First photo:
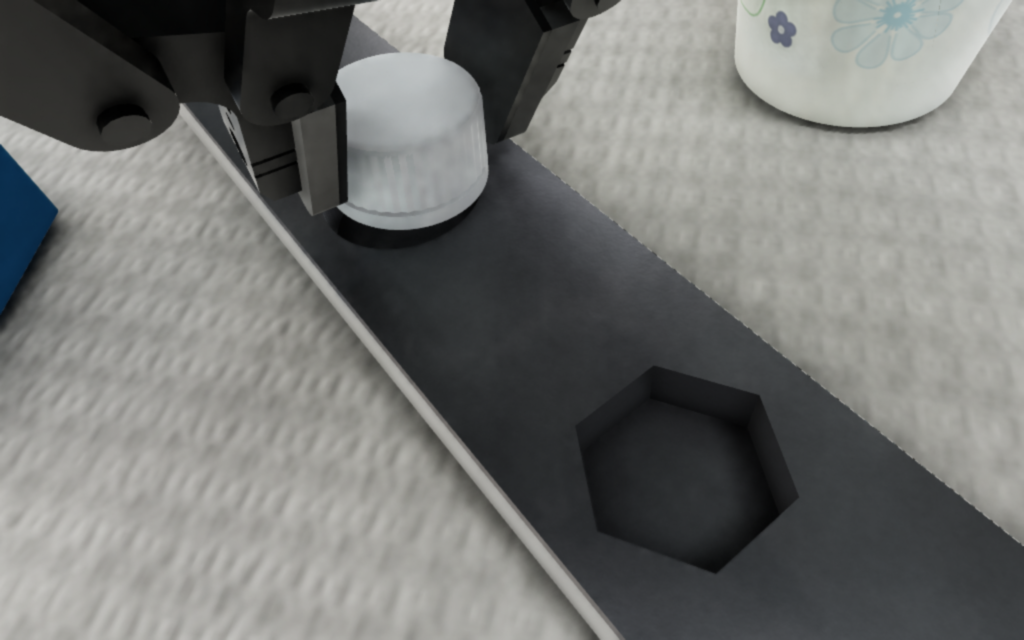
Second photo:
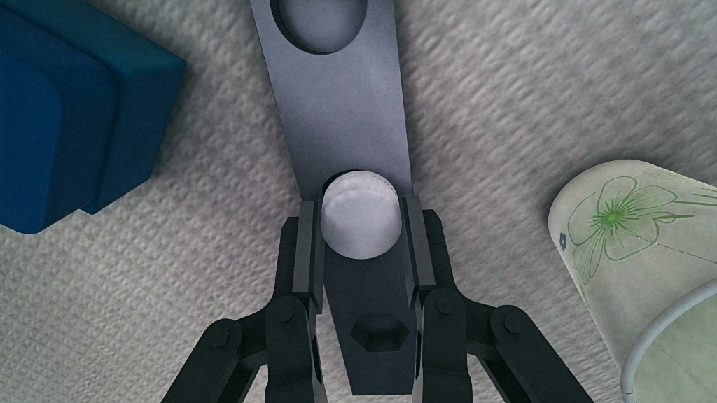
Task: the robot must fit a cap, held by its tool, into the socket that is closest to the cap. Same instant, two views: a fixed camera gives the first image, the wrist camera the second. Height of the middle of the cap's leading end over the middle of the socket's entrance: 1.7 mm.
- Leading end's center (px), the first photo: x=408, y=174
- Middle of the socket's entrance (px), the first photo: x=401, y=187
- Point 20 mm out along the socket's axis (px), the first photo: x=376, y=105
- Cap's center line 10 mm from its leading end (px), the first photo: x=401, y=133
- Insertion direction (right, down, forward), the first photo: [0.10, 0.58, 0.81]
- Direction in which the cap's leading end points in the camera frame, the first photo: [0.02, 0.62, 0.79]
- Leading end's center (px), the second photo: x=360, y=205
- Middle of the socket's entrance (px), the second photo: x=355, y=204
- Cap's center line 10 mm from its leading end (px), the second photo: x=360, y=217
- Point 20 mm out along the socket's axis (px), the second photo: x=350, y=229
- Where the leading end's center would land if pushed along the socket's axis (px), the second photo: x=360, y=203
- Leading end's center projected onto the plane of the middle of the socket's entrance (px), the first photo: x=410, y=180
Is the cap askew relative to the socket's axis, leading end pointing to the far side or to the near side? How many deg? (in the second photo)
1 deg to the far side
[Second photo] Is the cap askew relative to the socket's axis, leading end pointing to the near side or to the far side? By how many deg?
1 deg to the far side
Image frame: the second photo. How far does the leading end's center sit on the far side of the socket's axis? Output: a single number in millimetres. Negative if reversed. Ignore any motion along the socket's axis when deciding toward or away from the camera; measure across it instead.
-1.1
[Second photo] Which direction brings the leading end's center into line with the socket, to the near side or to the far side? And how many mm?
1.1 mm to the far side
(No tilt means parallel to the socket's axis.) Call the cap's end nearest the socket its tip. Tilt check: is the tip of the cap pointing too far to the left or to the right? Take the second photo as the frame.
left
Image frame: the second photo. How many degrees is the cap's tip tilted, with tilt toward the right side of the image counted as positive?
-5°
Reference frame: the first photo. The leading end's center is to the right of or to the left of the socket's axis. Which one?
Right
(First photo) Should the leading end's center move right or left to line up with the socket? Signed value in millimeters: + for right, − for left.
-2.0
